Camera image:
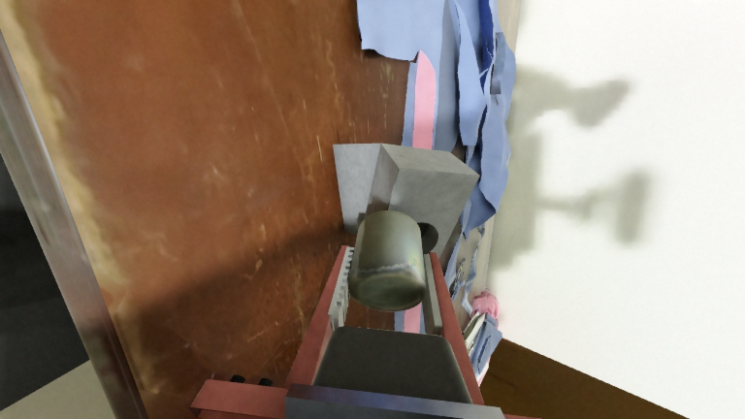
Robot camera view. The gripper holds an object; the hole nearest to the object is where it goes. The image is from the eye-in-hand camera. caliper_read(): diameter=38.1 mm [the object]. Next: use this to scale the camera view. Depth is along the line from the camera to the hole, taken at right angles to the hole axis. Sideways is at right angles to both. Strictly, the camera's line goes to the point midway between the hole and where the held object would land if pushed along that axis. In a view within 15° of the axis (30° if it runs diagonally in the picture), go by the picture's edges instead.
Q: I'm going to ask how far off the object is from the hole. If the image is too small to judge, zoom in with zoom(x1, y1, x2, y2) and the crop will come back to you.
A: zoom(240, 100, 480, 340)
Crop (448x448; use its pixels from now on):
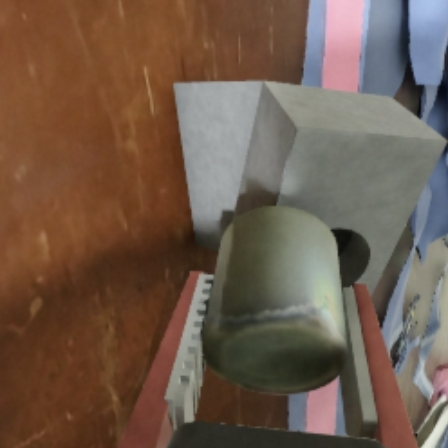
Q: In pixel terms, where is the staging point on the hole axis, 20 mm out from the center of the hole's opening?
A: (344, 305)
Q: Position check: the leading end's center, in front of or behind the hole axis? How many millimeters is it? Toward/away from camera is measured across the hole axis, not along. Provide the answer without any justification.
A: 31.3 mm in front
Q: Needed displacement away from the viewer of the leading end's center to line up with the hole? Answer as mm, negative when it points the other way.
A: 31.3
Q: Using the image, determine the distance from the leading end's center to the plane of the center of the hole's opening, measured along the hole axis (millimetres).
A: 11.1
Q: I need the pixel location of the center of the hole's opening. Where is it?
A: (324, 267)
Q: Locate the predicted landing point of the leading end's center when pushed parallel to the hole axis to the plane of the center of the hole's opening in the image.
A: (269, 227)
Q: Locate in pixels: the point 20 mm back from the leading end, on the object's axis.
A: (276, 295)
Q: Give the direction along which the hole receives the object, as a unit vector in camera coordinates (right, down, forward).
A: [-0.22, -0.57, 0.79]
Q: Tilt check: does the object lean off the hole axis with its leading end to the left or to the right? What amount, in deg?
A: 18 deg right
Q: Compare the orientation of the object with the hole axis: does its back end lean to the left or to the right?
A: left
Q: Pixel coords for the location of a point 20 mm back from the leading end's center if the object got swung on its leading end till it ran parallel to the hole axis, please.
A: (297, 292)
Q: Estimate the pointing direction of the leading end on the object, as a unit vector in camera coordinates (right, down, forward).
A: [0.09, -0.63, 0.77]
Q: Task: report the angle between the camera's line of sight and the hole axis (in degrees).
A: 49
